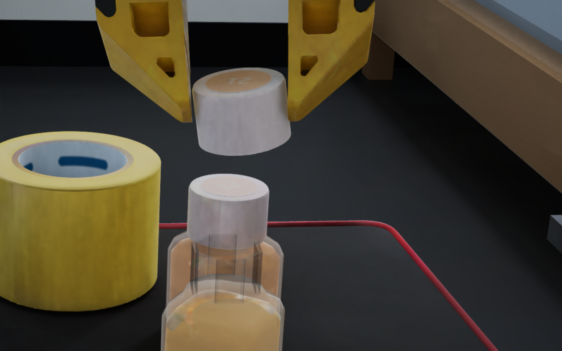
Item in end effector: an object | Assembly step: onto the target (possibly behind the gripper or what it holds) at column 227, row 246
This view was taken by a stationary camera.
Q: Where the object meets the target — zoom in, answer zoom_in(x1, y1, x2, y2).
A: zoom_in(110, 10, 430, 330)
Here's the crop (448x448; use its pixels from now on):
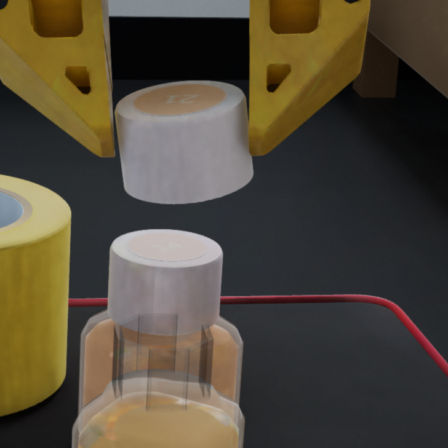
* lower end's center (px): (188, 180)
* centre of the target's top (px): (163, 331)
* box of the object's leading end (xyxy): [124, 157, 252, 205]
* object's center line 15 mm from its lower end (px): (181, 116)
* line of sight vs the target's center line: 67°
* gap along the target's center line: 36.4 mm
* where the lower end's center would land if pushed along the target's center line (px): (180, 334)

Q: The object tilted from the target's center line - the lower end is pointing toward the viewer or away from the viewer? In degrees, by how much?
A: away, 3°

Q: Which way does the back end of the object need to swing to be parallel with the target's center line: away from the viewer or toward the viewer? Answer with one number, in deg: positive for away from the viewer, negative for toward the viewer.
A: 3

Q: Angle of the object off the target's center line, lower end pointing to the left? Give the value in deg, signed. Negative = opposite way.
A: -9

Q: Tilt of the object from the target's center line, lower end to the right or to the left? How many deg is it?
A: right, 9°
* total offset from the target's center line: 3.9 mm
